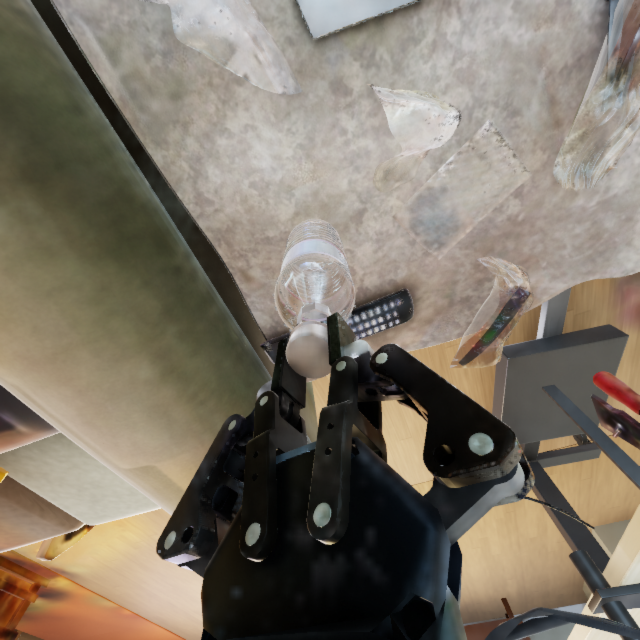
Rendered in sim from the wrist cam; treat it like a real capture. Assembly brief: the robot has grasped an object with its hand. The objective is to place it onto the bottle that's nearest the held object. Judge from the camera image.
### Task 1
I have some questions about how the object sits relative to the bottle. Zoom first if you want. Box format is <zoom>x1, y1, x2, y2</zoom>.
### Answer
<zoom>250, 260, 380, 390</zoom>
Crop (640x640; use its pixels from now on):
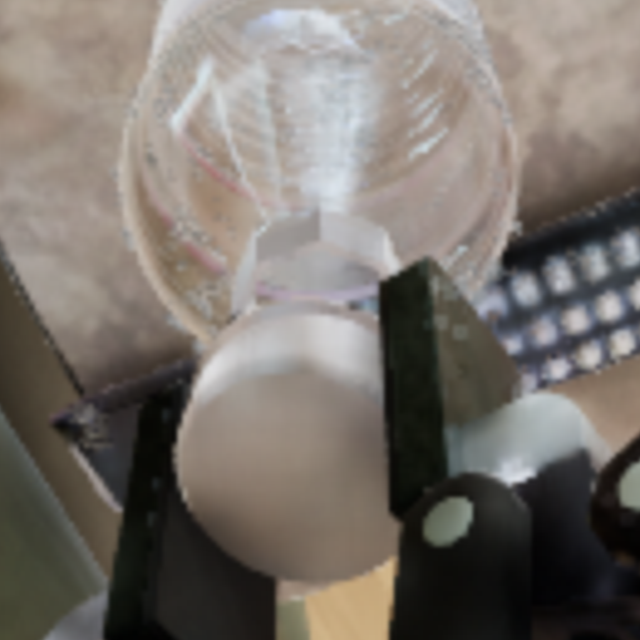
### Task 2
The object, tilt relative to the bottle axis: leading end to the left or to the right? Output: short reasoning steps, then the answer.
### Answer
Leading end at [319, 415]
10 mm back along its center line: [300, 461]
If it were straight, that would be at [321, 468]
The difference has a component of 20.2 px to the left
At about 9.23 px/mm, that's 20.2 / 9.23 = 2.2 mm
Its tail end leans asin(2.2 / 10) = 13° that way, so its leading end points to the right
Final answer: right
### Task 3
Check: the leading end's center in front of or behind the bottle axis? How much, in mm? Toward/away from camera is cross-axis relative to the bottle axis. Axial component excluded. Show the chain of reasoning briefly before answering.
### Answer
Leading end at [319, 415], bottle at [321, 319]
Gap along the axis ≈ 36.0 mm
Pushed straight on, it lands at [315, 262]
Its miss has a component of 57.5 px toward the viewer
Scale that way ≈ 6.35 px/mm
Offset = 57.5 / 6.35 = 9.1 mm
Final answer: in front, 9.1 mm
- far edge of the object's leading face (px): [320, 526]
